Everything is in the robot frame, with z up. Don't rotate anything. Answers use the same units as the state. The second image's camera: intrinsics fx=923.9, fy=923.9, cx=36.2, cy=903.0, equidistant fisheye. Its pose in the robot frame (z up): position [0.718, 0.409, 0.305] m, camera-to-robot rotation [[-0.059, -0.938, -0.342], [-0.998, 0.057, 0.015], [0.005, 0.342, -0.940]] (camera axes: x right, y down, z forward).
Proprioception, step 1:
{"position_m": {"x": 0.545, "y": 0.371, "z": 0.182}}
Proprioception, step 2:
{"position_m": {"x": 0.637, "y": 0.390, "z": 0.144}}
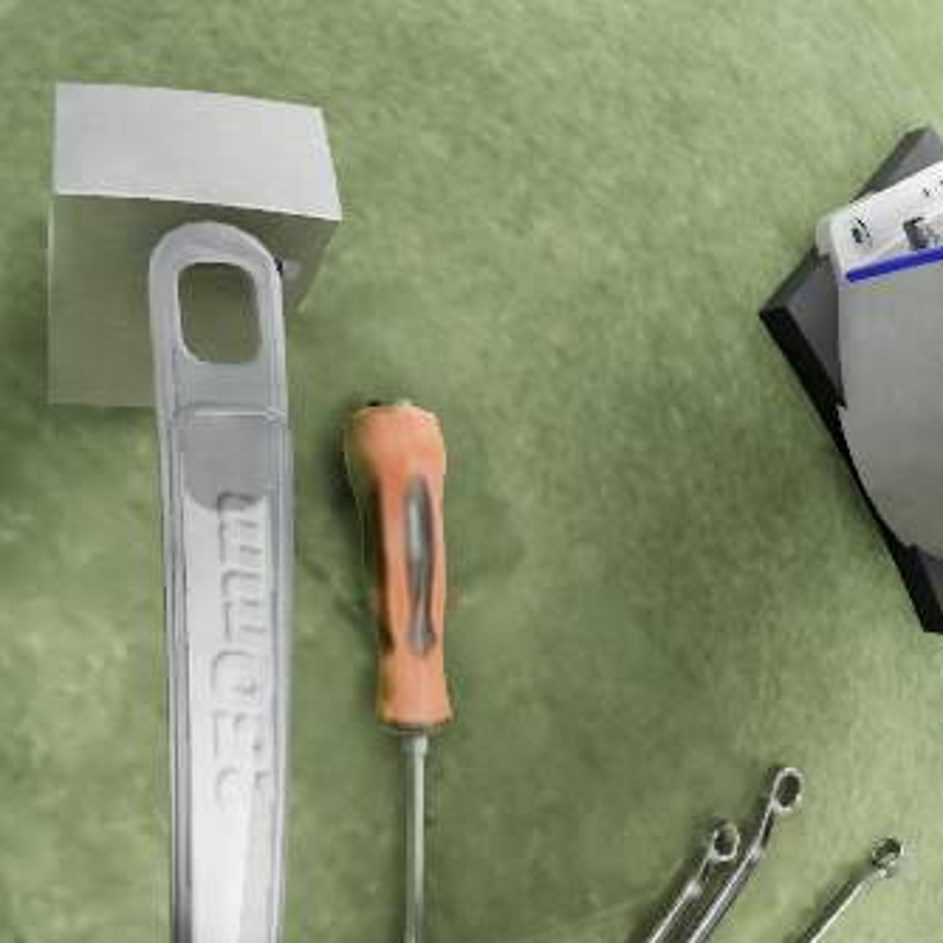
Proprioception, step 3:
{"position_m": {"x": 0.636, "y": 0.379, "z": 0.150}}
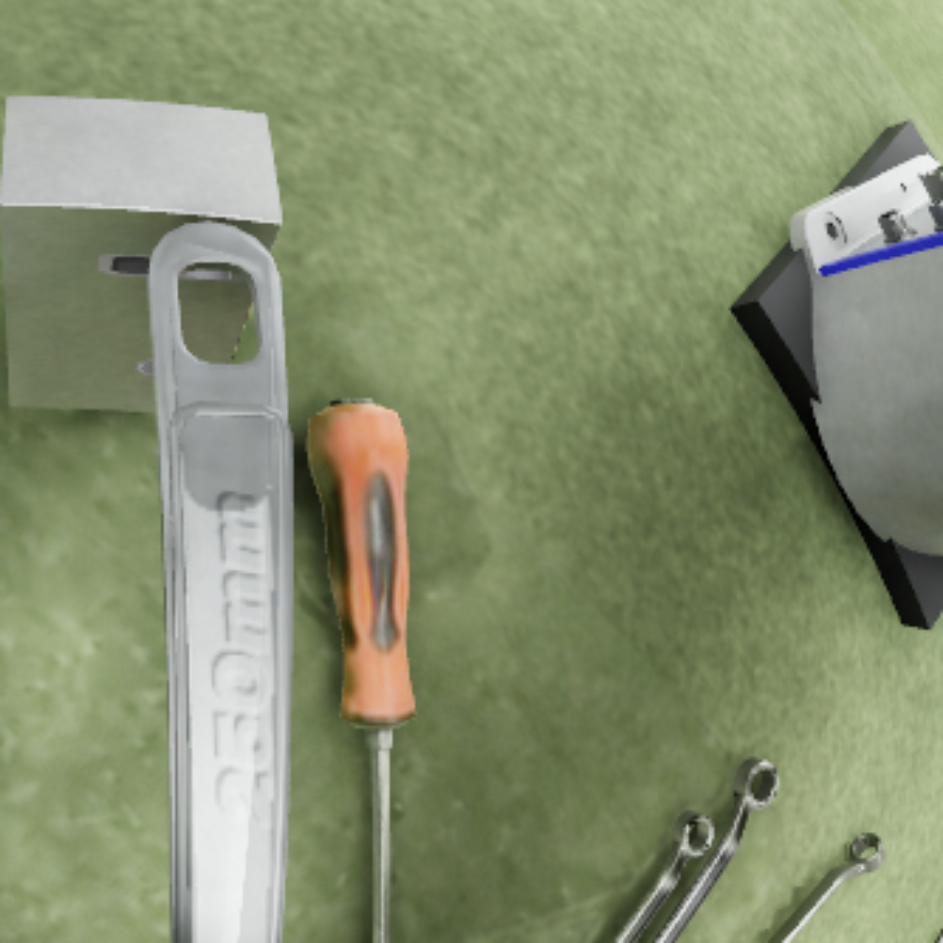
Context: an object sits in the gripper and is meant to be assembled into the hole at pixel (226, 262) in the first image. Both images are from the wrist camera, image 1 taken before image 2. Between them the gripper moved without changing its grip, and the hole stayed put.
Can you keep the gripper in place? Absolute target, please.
{"x": 0.636, "y": 0.379, "z": 0.150}

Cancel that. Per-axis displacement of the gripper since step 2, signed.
{"x": -0.001, "y": -0.011, "z": 0.006}
